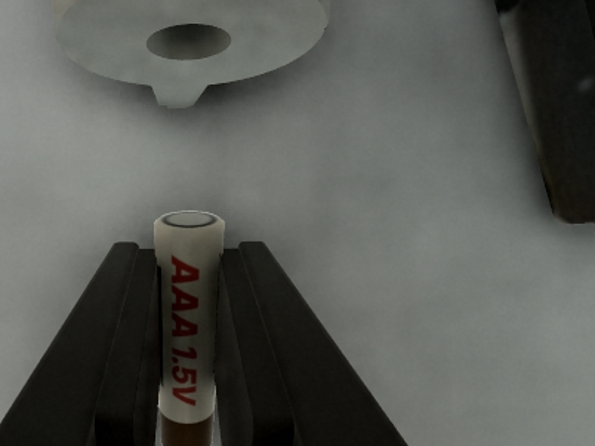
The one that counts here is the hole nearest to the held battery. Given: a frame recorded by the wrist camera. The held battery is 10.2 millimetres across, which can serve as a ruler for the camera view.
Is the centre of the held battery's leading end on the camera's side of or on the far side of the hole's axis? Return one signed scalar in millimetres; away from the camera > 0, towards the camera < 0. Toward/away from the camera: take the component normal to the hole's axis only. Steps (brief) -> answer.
Leading end at (189, 218), hole at (188, 43)
Gap along the axis ≈ 22.7 mm
Pushed straight in, it lands at (189, 45)
Its miss has a component of 1.5 px away from the camera
Scale that way ≈ 3.15 px/mm
Offset = 1.5 / 3.15 = 0.5 mm
Answer: 0.5
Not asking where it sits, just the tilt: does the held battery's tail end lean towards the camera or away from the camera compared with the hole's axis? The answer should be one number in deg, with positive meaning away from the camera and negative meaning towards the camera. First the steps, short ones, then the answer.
If it were straight, the held battery would be seen about 88° from end-on
It's seen about 106° from end-on
Its tail end leans 106 - 88 = 18° away from the camera, so its leading end points towards the camera
Answer: 18
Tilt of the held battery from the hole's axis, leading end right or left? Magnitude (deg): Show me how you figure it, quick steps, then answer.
Leading end at (189, 218)
30 mm back along its center line: (186, 385)
If it were straight, that would be at (188, 414)
The difference has a component of 1.9 px left
At about 5.97 px/mm, that's 1.9 / 5.97 = 0.3 mm
Its tail end leans asin(0.3 / 30) = 1° that way, so its leading end points right
Answer: 1° right
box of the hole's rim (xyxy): [146, 23, 231, 60]
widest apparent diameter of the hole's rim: 85 px
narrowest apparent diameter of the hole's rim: 36 px
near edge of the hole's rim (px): (188, 23)
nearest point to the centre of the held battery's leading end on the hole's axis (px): (188, 218)
